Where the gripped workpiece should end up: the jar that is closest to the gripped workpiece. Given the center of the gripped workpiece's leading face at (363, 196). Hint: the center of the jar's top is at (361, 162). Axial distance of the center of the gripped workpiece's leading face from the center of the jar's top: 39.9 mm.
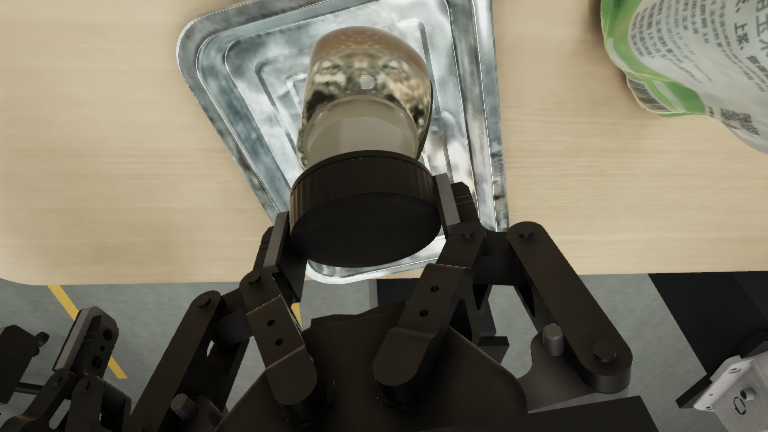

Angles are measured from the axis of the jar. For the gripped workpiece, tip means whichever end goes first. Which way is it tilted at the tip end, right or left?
left
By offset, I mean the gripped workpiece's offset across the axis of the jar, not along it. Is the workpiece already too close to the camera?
Yes
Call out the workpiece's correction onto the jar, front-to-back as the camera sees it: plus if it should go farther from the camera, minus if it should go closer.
+12.4 mm
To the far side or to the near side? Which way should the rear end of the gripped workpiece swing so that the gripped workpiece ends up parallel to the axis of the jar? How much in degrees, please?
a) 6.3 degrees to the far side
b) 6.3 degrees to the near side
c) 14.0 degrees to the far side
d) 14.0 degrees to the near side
d
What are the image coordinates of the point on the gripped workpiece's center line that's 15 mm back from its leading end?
(366, 226)
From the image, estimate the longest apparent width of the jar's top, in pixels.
106 px
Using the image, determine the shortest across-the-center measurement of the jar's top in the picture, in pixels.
84 px
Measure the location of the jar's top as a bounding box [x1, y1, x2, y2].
[308, 116, 414, 201]
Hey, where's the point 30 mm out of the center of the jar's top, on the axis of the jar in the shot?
(363, 201)
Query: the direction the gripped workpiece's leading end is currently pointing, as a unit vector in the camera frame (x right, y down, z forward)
[-0.13, -0.85, 0.52]
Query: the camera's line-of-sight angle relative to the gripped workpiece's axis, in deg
56.2 degrees
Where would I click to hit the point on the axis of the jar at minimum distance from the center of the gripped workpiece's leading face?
(363, 216)
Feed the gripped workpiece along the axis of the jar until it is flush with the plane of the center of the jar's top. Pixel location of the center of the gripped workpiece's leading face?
(360, 142)
